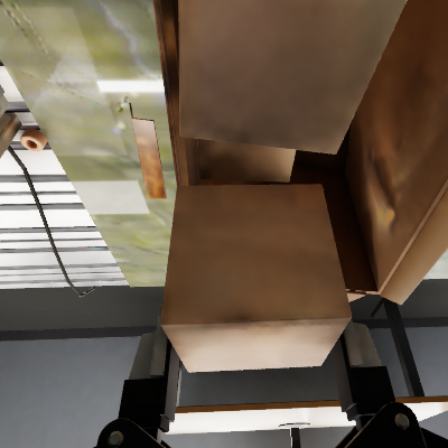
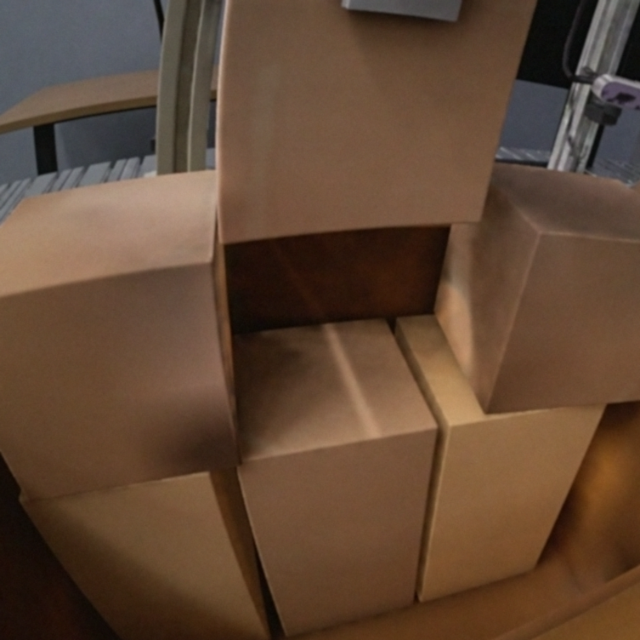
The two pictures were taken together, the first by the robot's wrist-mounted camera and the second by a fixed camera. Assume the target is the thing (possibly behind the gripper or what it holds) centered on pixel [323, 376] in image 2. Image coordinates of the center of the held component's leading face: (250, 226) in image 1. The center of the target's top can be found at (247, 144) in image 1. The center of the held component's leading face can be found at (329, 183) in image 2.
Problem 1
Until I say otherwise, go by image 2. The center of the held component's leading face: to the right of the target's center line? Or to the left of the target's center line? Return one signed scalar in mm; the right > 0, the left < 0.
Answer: -0.2
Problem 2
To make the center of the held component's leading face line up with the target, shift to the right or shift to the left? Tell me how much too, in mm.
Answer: right, 0.2 mm
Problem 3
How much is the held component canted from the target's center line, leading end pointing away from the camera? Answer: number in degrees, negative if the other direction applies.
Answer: 1
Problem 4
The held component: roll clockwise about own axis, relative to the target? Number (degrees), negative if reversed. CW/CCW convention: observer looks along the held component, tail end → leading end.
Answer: -3
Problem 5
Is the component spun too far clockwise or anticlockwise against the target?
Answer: anticlockwise
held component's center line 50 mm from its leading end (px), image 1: (255, 332)
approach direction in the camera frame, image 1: [-0.04, -0.81, 0.59]
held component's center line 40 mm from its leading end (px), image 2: (350, 15)
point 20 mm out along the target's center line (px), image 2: (323, 318)
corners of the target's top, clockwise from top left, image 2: (229, 333), (385, 316), (440, 426), (241, 461)
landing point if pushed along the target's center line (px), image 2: (322, 376)
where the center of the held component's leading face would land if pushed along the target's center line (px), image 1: (247, 144)
